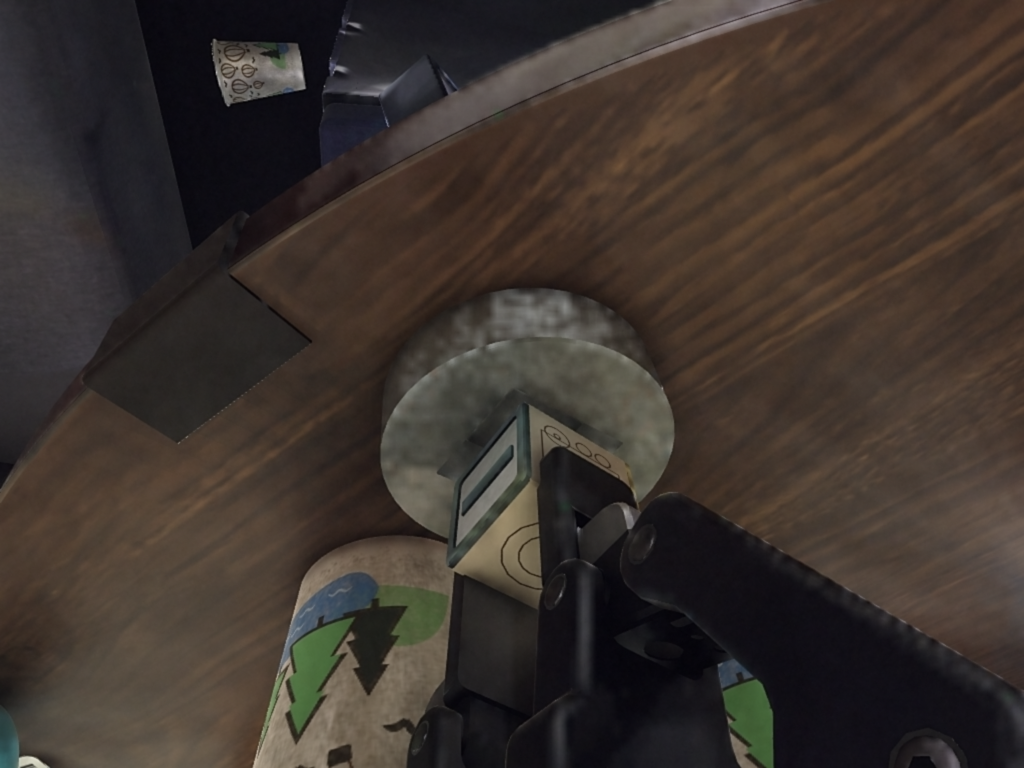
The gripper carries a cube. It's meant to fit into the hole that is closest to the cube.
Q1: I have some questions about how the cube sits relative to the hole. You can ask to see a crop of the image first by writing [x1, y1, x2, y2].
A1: [390, 240, 730, 580]
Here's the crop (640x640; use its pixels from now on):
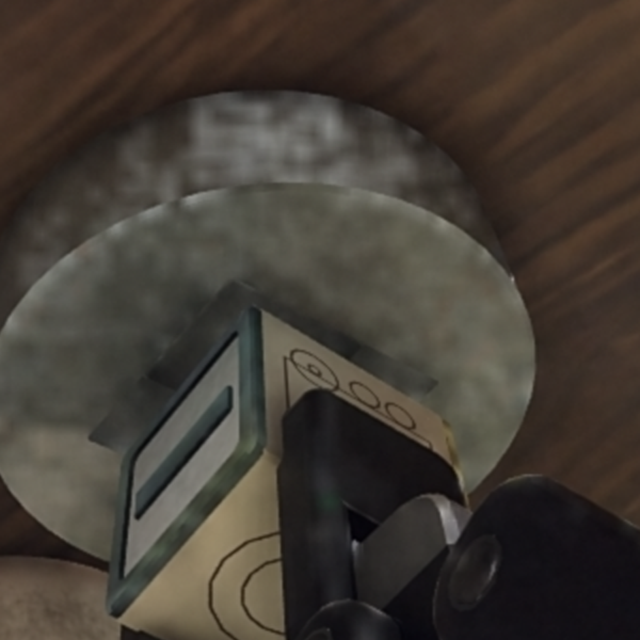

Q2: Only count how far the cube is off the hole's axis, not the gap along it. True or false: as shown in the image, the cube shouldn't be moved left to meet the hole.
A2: False

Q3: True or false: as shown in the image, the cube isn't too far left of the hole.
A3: True

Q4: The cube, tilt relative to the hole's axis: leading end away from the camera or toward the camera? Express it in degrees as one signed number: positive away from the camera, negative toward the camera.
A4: 11

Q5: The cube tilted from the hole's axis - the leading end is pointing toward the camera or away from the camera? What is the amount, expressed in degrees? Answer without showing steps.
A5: away, 11°

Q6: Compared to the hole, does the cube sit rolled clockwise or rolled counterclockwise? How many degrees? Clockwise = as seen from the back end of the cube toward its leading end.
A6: counterclockwise, 1°

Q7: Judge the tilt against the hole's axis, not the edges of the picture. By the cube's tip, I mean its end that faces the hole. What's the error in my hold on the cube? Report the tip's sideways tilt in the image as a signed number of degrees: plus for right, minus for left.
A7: 4°

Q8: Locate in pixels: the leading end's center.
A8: [284, 439]

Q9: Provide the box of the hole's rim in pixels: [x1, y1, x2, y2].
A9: [85, 276, 440, 523]

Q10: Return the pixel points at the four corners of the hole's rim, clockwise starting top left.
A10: [231, 276], [440, 381], [290, 523], [85, 439]

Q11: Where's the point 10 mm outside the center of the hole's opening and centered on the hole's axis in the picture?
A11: [272, 467]

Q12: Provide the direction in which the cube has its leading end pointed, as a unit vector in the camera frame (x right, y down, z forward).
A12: [0.00, -0.49, 0.87]

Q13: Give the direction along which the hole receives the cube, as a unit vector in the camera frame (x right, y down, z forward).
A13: [-0.10, -0.63, 0.77]

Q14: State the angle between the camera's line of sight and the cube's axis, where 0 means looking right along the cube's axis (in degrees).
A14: 37°

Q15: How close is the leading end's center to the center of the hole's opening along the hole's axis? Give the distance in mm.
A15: 5.5 mm

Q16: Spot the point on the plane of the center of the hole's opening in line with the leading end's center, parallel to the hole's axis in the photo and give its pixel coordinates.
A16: [278, 408]
